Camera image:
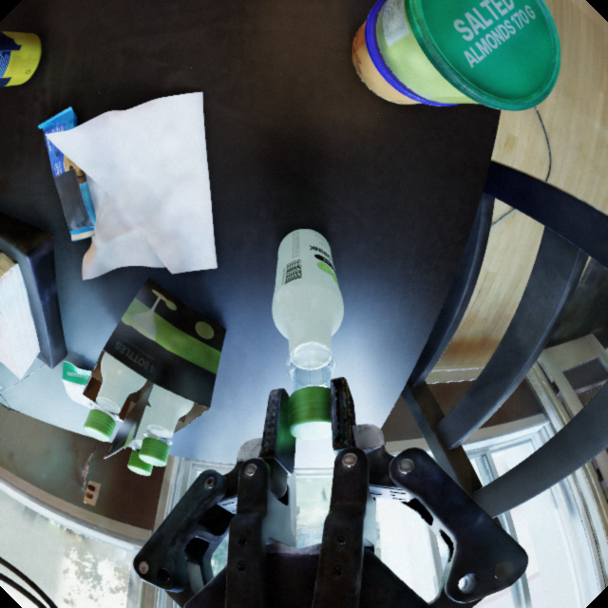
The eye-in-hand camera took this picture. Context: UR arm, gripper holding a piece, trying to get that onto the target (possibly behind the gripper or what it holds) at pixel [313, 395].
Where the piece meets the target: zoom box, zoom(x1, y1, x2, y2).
zoom(250, 350, 350, 450)
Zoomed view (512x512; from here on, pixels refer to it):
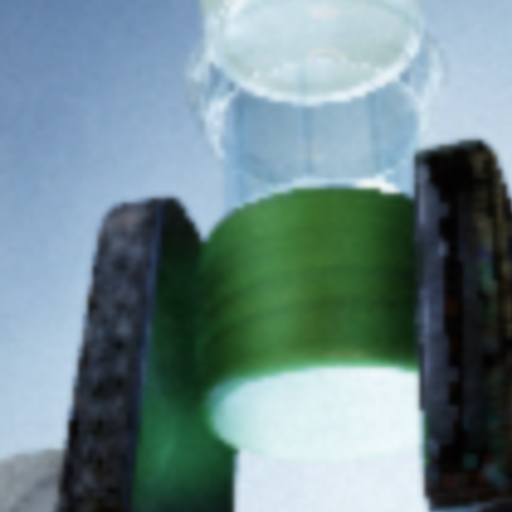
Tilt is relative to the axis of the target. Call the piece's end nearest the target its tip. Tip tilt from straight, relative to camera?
4° toward the camera.
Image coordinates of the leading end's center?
(331, 252)
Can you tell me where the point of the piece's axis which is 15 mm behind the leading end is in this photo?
(335, 391)
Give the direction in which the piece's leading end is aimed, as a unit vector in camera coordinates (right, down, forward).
[-0.01, -0.65, 0.76]
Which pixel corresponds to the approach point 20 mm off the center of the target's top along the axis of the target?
(336, 411)
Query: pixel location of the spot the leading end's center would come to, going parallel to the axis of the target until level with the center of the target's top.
(329, 221)
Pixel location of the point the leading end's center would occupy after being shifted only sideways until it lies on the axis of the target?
(327, 266)
